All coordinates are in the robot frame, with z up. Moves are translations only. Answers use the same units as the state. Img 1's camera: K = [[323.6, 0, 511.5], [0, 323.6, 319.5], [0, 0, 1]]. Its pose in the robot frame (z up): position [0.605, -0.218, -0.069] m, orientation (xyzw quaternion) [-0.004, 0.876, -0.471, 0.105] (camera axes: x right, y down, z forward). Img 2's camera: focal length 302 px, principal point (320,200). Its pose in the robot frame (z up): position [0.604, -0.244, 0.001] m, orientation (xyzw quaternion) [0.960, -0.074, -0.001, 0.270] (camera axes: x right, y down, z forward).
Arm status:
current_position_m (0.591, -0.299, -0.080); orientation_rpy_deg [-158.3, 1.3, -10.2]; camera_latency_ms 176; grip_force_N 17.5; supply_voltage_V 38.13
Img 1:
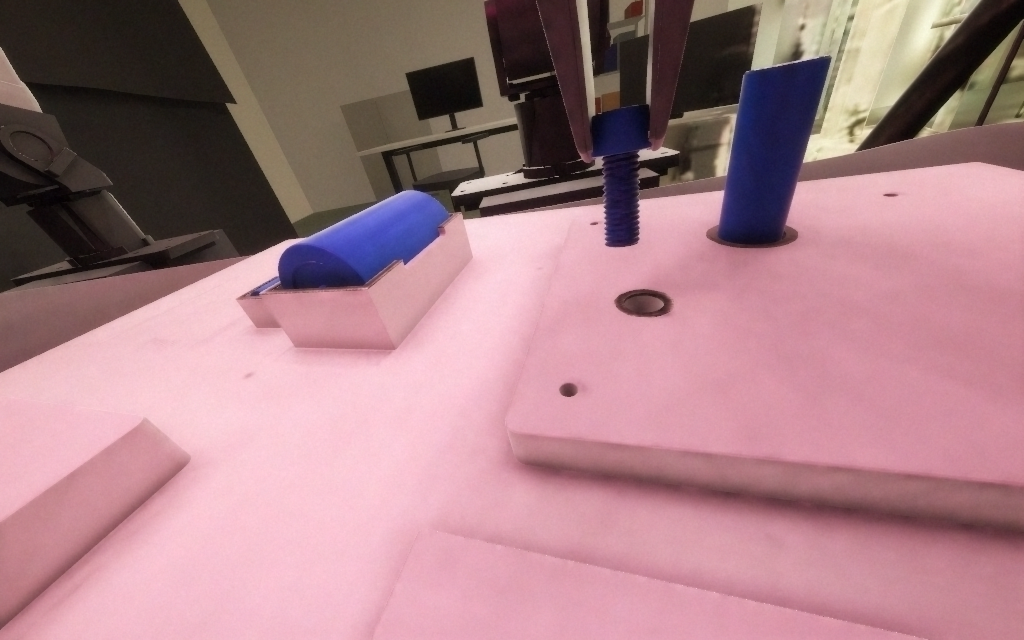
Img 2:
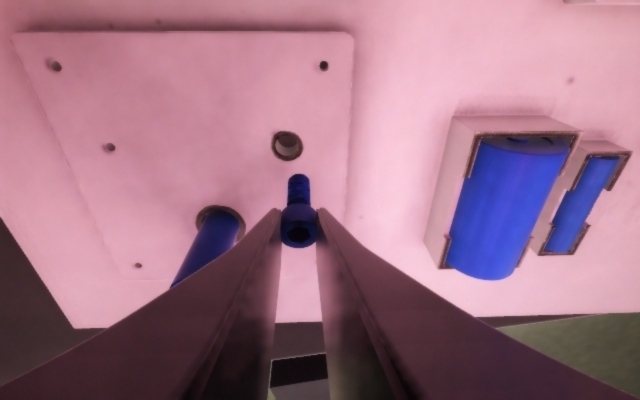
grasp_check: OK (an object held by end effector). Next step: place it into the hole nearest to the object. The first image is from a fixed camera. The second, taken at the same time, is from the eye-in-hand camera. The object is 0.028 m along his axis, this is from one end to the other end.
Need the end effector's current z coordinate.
-0.080
